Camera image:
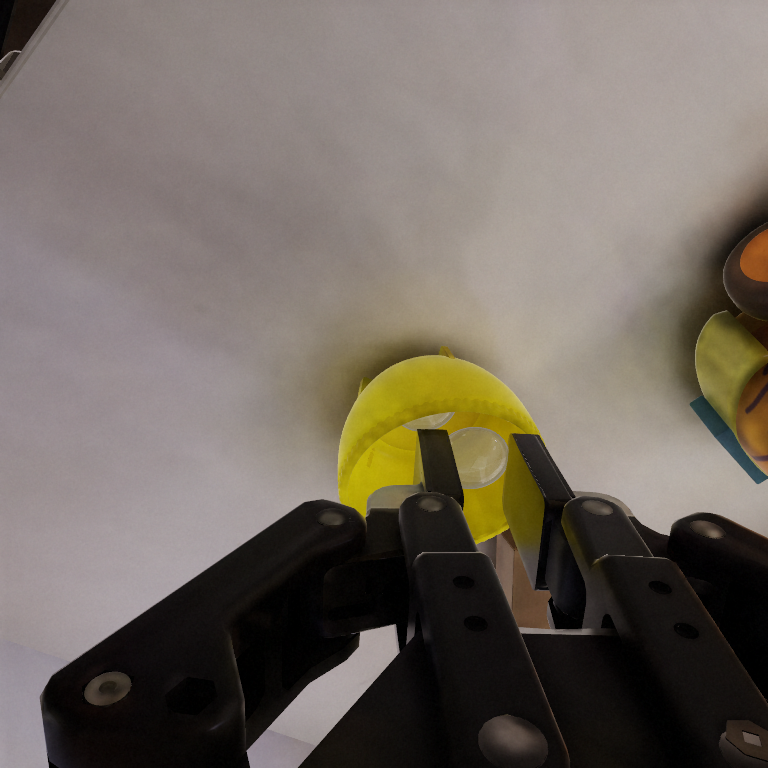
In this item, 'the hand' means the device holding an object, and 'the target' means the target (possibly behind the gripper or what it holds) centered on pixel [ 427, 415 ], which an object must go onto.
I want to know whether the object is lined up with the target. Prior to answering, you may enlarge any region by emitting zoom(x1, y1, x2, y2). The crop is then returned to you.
zoom(350, 270, 600, 520)
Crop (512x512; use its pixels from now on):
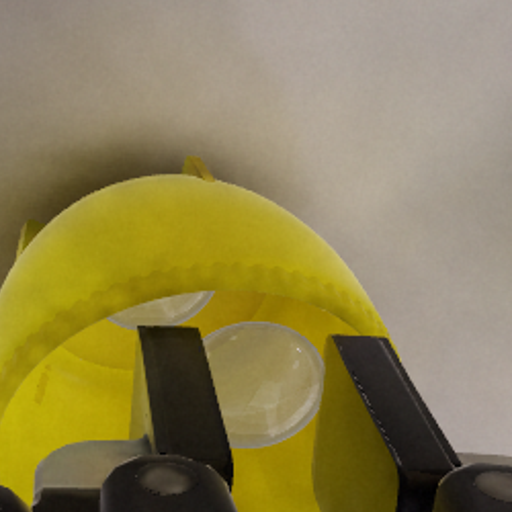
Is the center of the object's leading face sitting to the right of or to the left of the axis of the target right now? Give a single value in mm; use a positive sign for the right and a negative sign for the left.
+8.7
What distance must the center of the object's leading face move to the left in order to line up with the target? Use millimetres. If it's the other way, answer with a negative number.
+8.7
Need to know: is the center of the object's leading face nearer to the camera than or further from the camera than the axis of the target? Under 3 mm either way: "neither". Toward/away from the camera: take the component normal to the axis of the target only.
Nearer
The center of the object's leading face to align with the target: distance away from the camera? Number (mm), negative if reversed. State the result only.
+7.9
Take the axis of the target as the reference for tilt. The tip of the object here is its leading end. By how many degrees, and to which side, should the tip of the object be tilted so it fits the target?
6° to the left
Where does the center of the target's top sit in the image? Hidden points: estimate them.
[158, 297]
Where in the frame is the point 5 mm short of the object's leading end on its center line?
[252, 400]
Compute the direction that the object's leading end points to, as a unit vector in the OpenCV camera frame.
[-0.01, -0.64, 0.77]
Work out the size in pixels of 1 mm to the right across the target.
6.9
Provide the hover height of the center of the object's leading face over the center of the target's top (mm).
26.4
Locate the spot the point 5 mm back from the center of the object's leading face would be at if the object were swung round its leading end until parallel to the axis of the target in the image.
[256, 399]
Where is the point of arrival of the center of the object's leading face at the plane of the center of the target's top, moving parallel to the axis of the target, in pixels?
[206, 241]
